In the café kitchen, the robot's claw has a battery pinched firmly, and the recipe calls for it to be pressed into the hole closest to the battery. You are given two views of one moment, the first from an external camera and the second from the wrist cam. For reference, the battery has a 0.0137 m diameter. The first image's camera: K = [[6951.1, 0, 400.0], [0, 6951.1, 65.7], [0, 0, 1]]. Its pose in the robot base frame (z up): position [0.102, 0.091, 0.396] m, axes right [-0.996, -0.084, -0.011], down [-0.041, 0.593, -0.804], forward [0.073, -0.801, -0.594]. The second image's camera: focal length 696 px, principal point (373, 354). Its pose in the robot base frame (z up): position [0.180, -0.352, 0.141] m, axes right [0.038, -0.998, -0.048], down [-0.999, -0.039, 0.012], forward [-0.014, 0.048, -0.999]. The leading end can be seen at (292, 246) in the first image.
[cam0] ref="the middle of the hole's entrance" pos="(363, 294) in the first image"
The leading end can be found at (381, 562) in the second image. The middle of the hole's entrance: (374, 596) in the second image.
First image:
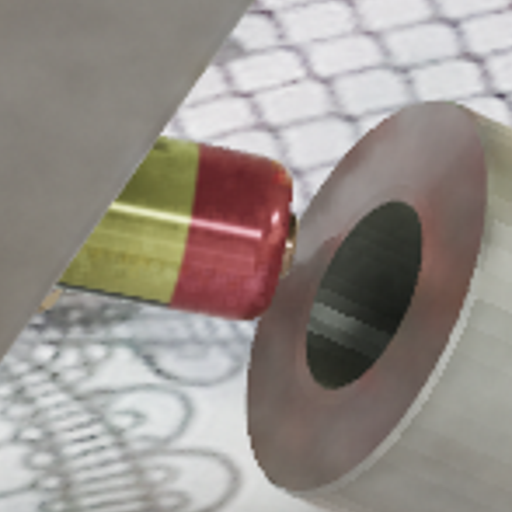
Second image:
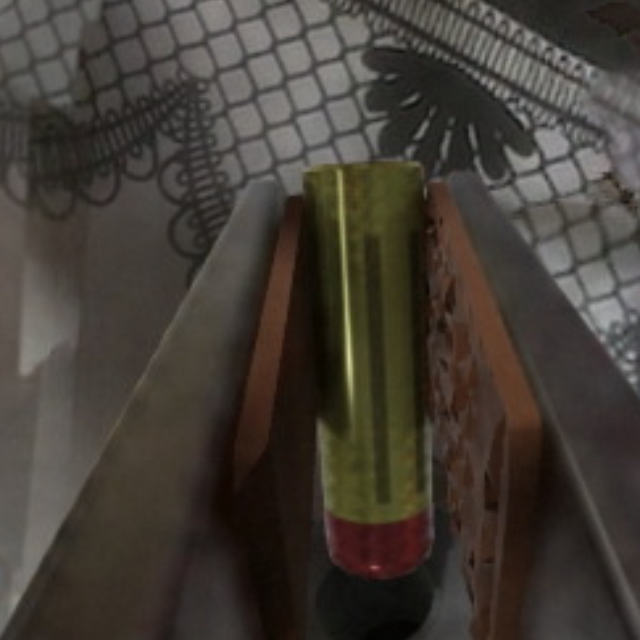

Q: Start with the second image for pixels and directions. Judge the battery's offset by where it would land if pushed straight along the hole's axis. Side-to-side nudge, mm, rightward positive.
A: -2.2 mm
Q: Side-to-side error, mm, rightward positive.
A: 2.2 mm
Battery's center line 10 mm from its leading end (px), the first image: (171, 223)
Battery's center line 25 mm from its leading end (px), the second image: (372, 378)
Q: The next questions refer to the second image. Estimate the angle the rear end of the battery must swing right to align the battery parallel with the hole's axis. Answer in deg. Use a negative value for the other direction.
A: -13
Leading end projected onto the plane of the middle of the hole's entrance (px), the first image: (360, 276)
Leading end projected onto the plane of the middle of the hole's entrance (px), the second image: (390, 593)
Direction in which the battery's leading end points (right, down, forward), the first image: [0.97, 0.19, 0.12]
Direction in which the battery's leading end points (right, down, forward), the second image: [0.04, 0.97, 0.25]
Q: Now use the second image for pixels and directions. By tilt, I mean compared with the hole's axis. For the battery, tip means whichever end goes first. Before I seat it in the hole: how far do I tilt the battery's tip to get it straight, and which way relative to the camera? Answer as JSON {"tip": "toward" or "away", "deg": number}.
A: {"tip": "away", "deg": 19}
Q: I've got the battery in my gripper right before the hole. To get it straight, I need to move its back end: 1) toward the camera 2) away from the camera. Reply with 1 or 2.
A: 1
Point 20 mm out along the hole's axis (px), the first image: (159, 203)
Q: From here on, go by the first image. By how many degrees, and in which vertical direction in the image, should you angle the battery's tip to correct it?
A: 13° down
